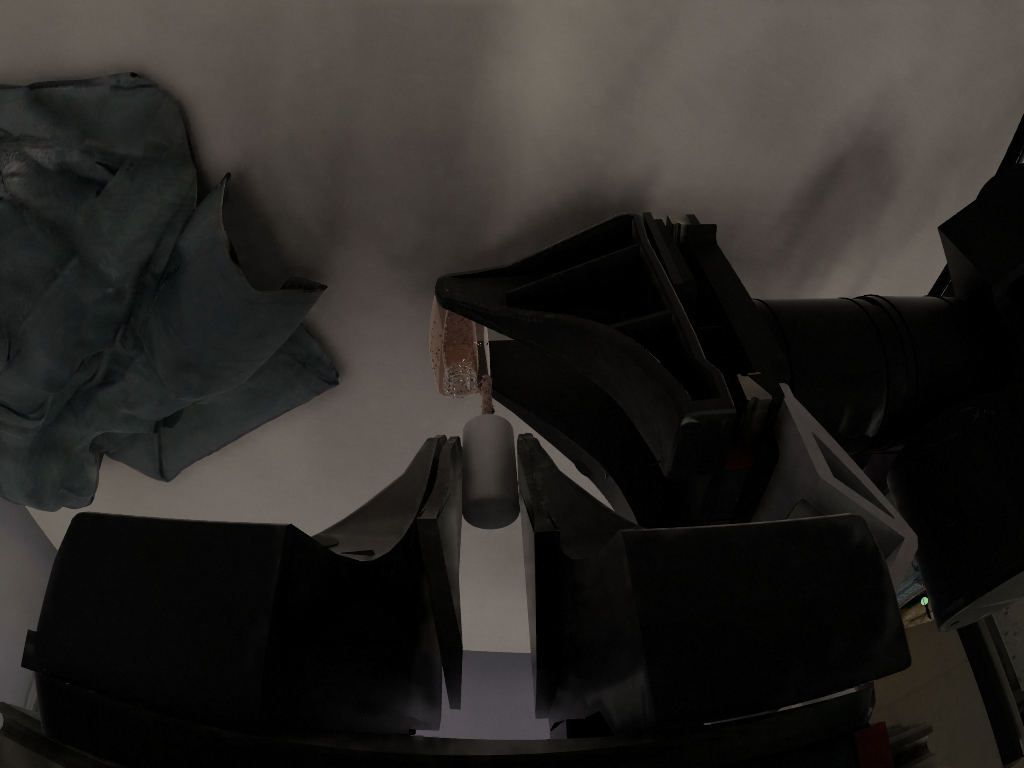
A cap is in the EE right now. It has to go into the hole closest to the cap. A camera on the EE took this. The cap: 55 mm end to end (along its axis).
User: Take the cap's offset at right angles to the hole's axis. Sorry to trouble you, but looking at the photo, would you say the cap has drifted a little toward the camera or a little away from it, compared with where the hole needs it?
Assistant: toward
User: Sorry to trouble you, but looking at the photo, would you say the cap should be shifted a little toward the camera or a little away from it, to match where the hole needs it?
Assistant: away
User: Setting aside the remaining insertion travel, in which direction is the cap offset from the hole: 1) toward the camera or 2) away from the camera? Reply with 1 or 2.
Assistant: 1
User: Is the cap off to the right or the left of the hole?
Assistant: It's off to the right.
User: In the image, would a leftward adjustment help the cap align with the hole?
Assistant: Yes
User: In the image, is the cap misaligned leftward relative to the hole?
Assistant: No
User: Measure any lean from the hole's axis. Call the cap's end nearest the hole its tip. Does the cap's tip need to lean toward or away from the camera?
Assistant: It needs to lean toward the camera.
